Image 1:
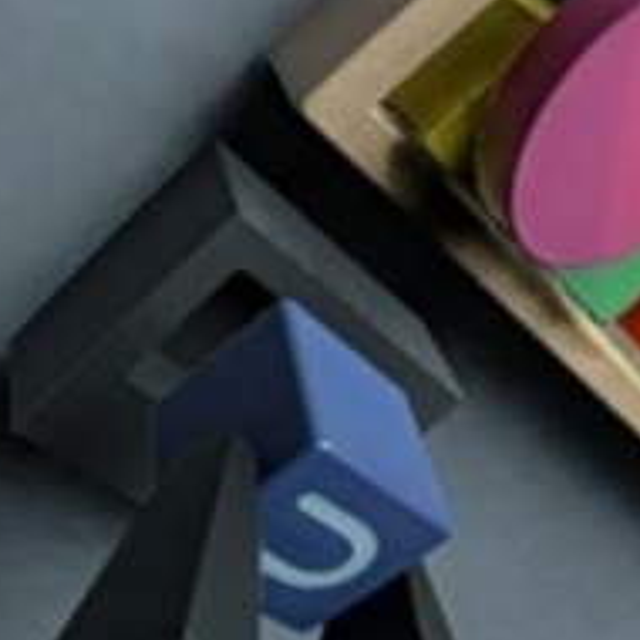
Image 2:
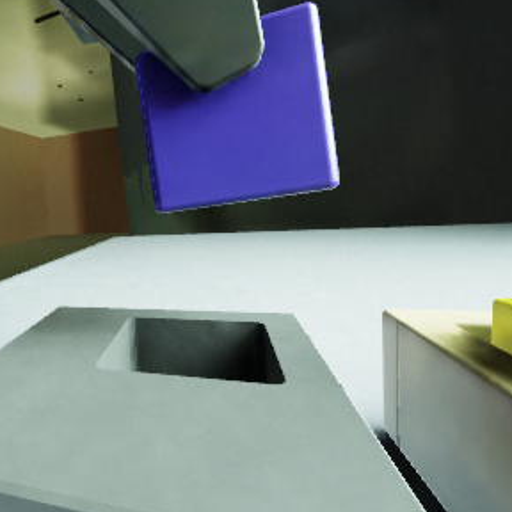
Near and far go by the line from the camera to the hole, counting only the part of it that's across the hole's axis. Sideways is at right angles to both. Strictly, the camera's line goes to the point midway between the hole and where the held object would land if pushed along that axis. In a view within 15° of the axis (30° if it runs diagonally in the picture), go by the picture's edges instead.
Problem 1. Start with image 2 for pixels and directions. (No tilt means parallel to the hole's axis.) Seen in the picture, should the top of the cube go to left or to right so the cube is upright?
right
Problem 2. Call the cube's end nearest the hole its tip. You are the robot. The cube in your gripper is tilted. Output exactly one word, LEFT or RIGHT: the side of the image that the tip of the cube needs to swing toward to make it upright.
LEFT
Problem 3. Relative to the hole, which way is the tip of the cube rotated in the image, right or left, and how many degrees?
Right, 5 degrees
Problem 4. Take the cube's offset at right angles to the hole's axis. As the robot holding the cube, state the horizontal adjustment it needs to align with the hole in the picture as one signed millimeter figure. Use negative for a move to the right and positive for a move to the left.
+10.3 mm
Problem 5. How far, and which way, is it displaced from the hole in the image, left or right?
10.3 mm right
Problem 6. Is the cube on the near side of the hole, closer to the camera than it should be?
No
